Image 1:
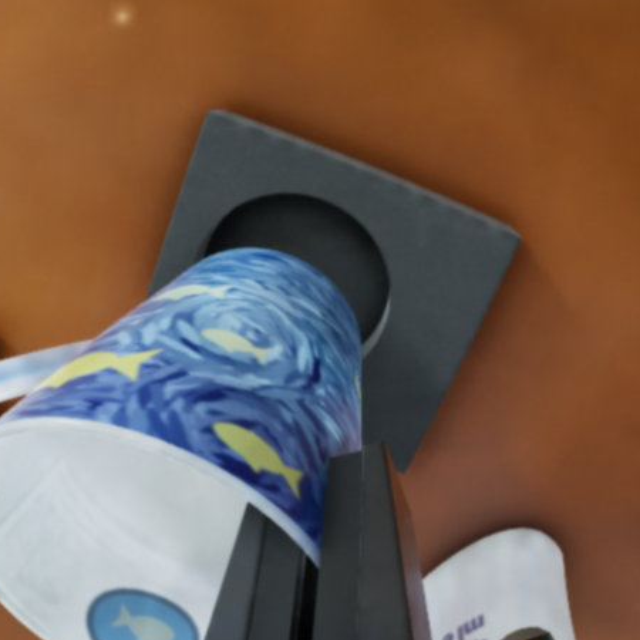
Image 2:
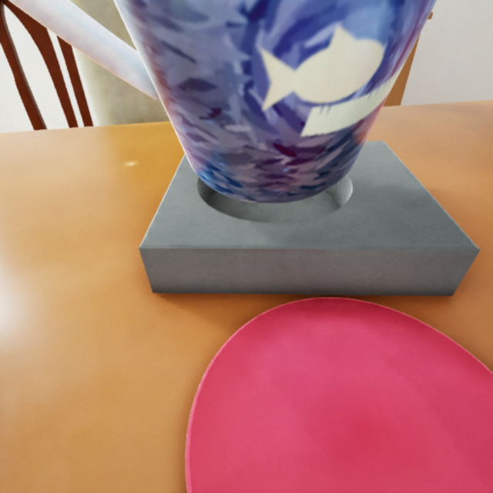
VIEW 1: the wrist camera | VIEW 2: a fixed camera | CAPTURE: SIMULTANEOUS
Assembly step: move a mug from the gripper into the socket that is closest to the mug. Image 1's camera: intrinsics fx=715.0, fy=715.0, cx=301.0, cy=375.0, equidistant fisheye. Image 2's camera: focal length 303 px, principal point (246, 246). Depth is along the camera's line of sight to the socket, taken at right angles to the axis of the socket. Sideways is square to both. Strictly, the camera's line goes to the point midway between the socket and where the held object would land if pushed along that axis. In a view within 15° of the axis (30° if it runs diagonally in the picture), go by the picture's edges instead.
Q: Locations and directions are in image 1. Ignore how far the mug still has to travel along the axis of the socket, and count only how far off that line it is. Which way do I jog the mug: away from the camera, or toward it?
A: toward

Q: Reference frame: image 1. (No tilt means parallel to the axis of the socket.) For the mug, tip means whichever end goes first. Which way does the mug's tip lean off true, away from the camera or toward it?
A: Toward

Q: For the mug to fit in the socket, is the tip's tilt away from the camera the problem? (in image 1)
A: No
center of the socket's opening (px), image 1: (288, 293)
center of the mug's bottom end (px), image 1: (264, 334)
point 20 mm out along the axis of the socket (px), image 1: (280, 310)
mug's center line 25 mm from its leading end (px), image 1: (242, 377)
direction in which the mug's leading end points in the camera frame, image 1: [0.23, -0.57, 0.79]
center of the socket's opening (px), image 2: (273, 179)
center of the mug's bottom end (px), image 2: (270, 148)
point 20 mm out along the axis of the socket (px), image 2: (275, 136)
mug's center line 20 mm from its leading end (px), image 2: (271, 99)
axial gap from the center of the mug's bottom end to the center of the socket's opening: 18.7 mm
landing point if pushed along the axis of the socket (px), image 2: (269, 190)
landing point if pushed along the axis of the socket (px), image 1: (273, 316)
